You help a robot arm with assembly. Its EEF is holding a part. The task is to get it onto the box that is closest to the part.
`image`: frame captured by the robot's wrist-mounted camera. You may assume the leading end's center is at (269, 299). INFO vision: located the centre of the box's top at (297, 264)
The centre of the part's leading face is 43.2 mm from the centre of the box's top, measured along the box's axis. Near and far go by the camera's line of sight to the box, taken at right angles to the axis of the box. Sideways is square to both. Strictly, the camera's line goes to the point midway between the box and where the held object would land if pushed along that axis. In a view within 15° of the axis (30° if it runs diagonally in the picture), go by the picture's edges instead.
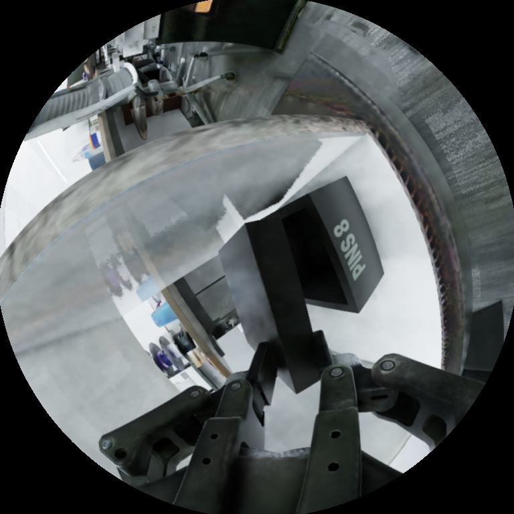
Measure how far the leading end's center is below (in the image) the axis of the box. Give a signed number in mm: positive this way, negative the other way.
8
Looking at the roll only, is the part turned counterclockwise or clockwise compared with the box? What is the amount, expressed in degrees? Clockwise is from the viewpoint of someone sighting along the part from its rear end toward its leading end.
counterclockwise, 3°
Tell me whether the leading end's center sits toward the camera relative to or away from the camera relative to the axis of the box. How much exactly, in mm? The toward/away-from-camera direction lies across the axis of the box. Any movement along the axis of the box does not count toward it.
toward, 6 mm
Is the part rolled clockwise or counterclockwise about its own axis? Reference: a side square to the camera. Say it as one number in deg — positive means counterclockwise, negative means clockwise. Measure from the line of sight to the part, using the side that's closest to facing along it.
-15
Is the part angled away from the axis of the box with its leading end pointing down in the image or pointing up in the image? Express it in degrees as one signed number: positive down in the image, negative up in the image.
16
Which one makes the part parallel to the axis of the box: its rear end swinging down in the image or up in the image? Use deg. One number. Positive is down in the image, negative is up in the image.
16
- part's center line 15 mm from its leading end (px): (251, 306)
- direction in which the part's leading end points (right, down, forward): [0.90, -0.27, 0.35]
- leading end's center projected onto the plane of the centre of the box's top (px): (305, 268)
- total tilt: 16°
